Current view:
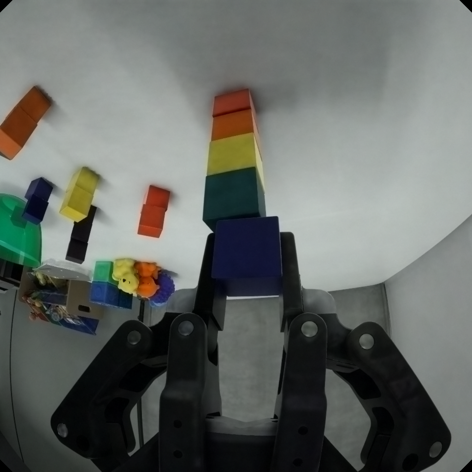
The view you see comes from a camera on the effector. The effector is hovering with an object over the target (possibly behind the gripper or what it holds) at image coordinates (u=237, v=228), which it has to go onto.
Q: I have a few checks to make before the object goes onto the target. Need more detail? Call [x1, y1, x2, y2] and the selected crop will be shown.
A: [160, 180, 330, 350]
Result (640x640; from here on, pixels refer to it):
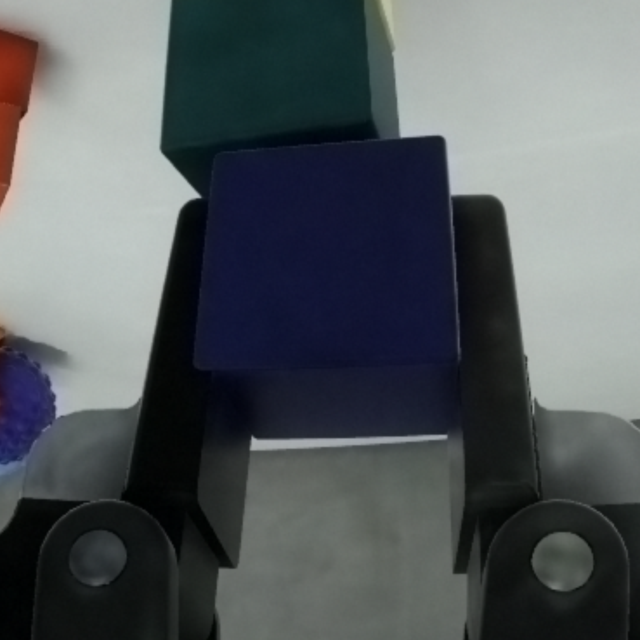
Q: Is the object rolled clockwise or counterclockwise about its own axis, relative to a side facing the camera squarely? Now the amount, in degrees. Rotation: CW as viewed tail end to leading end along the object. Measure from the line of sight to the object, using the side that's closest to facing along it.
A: Counterclockwise, 9 degrees
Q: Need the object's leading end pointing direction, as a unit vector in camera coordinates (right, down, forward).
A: [0.04, -0.85, 0.52]
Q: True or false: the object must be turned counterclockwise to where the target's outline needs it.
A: True
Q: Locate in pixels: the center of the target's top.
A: [291, 183]
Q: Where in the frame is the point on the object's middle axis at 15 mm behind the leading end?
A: [342, 317]
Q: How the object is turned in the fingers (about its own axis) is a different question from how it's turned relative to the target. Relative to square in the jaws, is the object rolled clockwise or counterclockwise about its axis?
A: Counterclockwise
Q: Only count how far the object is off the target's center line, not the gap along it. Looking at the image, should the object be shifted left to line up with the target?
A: Yes
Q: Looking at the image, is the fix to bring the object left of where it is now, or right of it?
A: The fix is to bring it left.
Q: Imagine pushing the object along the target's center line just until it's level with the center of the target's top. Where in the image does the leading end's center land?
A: [342, 172]
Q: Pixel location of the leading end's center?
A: [344, 202]
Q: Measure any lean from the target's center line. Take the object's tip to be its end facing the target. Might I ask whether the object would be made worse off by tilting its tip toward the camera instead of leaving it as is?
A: No
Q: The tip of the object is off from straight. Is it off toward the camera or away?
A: away
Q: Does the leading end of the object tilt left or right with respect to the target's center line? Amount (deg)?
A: Right, 3 degrees
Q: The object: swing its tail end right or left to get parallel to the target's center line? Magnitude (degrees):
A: Right, 3 degrees
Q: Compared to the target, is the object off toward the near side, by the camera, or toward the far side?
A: Toward the near side, 3 mm.
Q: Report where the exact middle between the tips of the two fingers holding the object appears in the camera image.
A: [345, 245]
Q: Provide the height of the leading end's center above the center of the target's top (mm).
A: 4 mm
